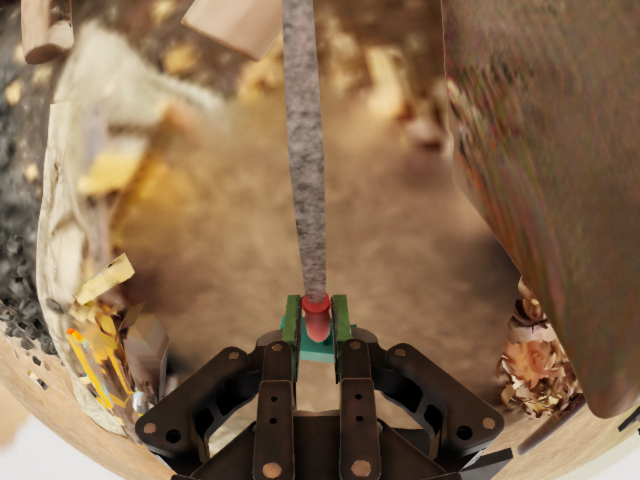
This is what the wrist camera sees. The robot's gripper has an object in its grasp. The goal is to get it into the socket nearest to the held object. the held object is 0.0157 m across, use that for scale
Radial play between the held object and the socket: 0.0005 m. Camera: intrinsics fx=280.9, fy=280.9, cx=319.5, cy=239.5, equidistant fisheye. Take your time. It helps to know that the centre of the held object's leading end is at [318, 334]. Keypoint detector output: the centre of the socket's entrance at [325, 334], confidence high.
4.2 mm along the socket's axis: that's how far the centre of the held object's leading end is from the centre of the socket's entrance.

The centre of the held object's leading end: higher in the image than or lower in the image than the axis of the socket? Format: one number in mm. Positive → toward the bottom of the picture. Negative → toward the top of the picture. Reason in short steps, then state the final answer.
Leading end at [318, 334], socket at [325, 334]
Gap along the axis ≈ 4.2 mm
Pushed straight in, it lands at [320, 336]
Its miss has a component of 1.0 px toward the bottom of the picture
Scale that way ≈ 1.29 px/mm
Offset = 1.0 / 1.29 = 0.8 mm
So: 0.8

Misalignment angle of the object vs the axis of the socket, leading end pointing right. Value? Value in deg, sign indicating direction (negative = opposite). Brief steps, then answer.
Leading end at [318, 334]
50 mm back along its center line: [316, 308]
If it were straight, that would be at [293, 309]
The difference has a component of 22.4 px right
At about 1.7 px/mm, that's 22.4 / 1.7 = 13.2 mm
Its back end leans asin(13.2 / 50) = 15° that way, so its leading end points left
So: -15
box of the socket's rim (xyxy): [314, 323, 336, 345]
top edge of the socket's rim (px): [325, 323]
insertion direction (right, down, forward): [0.28, 0.57, 0.77]
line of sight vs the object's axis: 17 deg
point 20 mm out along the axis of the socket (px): [317, 326]
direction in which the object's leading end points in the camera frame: [0.02, 0.59, 0.81]
